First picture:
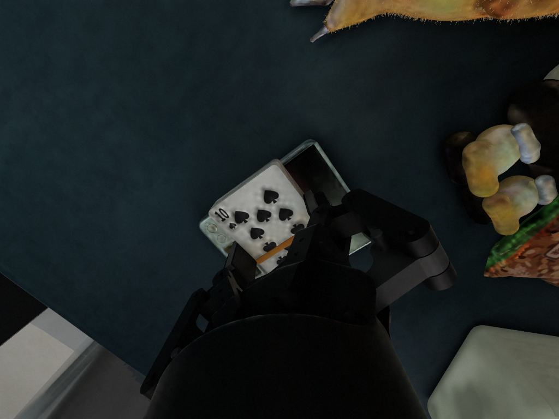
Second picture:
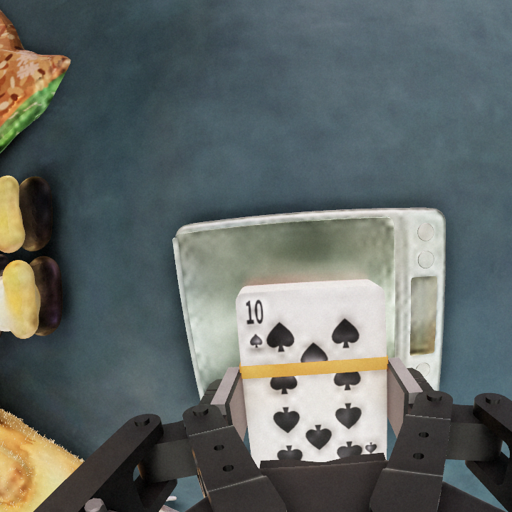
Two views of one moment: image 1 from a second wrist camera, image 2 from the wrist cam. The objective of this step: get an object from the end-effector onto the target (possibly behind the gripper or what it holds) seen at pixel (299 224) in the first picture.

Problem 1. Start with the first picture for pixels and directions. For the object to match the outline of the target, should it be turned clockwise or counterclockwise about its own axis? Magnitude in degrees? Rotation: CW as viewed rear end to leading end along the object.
0.9° counterclockwise

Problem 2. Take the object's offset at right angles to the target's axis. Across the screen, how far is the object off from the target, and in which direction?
17.0 mm to the left

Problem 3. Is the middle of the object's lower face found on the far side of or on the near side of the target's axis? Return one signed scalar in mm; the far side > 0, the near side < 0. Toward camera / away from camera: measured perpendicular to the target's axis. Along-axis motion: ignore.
-10.8

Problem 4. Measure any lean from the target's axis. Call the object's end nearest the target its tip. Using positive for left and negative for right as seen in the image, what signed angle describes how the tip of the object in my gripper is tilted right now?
6.7°

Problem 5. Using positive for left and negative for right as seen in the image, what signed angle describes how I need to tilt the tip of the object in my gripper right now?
-6.7°

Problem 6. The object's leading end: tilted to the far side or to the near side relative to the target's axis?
near side
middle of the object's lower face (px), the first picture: [279, 221]
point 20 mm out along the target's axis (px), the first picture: [301, 235]
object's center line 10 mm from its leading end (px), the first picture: [280, 228]
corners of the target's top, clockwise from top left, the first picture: [219, 213], [316, 142], [379, 235], [286, 290]
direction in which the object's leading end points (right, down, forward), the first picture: [-0.09, -0.48, 0.87]
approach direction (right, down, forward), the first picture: [0.03, -0.35, 0.94]
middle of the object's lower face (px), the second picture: [312, 380]
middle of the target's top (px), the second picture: [291, 330]
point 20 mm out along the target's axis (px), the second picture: [290, 346]
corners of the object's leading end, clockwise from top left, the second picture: [237, 286], [375, 278], [378, 461], [256, 469]
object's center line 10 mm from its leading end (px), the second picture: [312, 387]
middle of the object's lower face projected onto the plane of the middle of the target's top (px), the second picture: [310, 365]
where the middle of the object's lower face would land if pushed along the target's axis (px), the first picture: [279, 213]
